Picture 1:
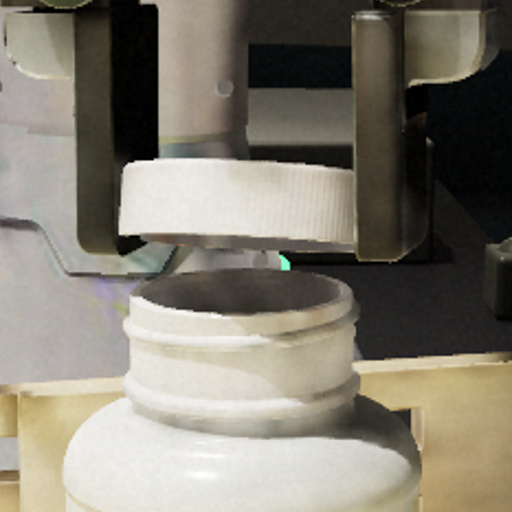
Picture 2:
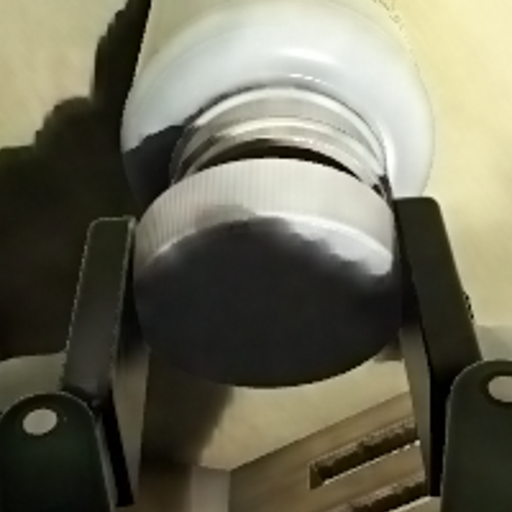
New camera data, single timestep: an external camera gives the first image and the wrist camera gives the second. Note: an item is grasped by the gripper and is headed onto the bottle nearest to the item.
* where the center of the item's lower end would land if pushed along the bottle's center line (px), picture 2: (266, 223)
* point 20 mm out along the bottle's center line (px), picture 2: (281, 311)
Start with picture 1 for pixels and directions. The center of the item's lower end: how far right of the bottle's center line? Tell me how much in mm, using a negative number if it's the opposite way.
1.3
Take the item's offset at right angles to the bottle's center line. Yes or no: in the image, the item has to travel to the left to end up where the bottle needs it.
Yes
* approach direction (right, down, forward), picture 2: [0.04, -0.47, 0.88]
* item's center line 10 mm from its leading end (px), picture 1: (252, 179)
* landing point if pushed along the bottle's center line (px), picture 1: (249, 293)
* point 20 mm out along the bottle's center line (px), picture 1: (240, 165)
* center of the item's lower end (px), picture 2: (266, 252)
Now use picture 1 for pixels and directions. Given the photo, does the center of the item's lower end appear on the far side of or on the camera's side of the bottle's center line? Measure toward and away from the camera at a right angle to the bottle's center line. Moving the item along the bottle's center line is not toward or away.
camera's side
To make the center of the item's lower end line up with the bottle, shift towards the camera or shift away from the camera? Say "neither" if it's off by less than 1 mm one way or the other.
away
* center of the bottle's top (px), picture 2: (279, 233)
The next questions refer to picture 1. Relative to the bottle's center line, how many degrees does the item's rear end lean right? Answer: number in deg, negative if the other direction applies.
3
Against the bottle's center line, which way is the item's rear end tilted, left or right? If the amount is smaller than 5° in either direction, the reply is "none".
none
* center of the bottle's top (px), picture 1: (241, 290)
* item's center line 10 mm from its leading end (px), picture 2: (269, 305)
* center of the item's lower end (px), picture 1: (249, 243)
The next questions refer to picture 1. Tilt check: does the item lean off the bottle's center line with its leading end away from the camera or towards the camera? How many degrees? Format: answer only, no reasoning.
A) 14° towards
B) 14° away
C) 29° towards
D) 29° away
A
